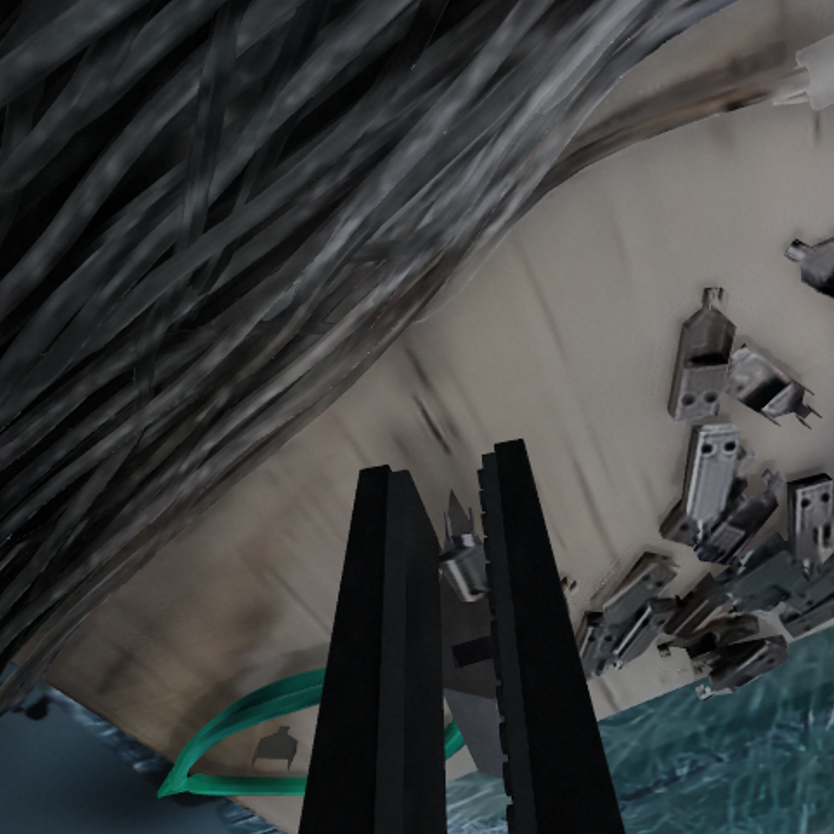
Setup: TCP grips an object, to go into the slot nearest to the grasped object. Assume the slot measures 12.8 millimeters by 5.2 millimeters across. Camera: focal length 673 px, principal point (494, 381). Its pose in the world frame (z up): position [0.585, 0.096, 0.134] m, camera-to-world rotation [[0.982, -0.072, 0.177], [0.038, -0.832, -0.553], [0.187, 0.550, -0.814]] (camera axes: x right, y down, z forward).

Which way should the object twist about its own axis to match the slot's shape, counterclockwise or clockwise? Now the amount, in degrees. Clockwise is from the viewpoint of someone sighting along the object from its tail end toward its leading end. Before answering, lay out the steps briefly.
Across its leading end, its midline runs from (460, 592) to (520, 580)
Matched to the slot, that would run from (461, 595) to (519, 577)
So it's rolled about 6° clockwise
Answer: Counterclockwise, 6 degrees

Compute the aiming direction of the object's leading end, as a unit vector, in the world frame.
[0.24, -0.90, -0.35]

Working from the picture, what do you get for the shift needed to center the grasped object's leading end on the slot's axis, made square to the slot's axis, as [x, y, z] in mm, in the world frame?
[-4.8, -1.2, 5.1]

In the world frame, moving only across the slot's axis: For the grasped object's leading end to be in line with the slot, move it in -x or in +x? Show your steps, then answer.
Move right ≈ -5.5 mm, along [0.97, 0.24, -0.10]
Move away from the camera ≈ -4.6 mm, along [-0.10, -0.02, -0.99]
x: -5.5 × 0.97 + -4.6 × -0.1 = -4.9 mm
Answer: -x

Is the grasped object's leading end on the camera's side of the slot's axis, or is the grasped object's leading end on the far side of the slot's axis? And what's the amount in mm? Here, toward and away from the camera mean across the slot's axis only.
Far side, 4.6 mm

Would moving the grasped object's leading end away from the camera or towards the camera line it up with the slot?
Towards

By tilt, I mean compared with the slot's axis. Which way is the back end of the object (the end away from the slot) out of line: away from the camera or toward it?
Toward it

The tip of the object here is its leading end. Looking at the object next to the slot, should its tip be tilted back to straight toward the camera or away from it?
Its tip should be tilted back toward the camera.

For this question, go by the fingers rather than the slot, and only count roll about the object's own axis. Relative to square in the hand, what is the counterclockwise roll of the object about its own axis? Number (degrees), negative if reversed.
1

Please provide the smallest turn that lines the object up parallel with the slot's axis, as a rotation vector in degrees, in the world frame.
[-20, -5, -1]

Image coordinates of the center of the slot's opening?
(483, 648)

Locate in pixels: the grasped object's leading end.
(490, 586)

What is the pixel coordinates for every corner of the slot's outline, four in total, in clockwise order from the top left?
(451, 646), (510, 628), (515, 650), (454, 669)

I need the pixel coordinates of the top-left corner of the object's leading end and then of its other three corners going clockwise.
(459, 580), (518, 569), (521, 592), (462, 603)

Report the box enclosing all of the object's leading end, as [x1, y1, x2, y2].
[459, 569, 521, 603]

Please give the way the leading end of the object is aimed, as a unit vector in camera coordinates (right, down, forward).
[0.14, 0.54, 0.83]

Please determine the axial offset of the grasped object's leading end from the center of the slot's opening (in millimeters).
11.7 mm

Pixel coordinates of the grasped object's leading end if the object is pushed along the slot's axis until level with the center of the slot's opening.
(501, 620)
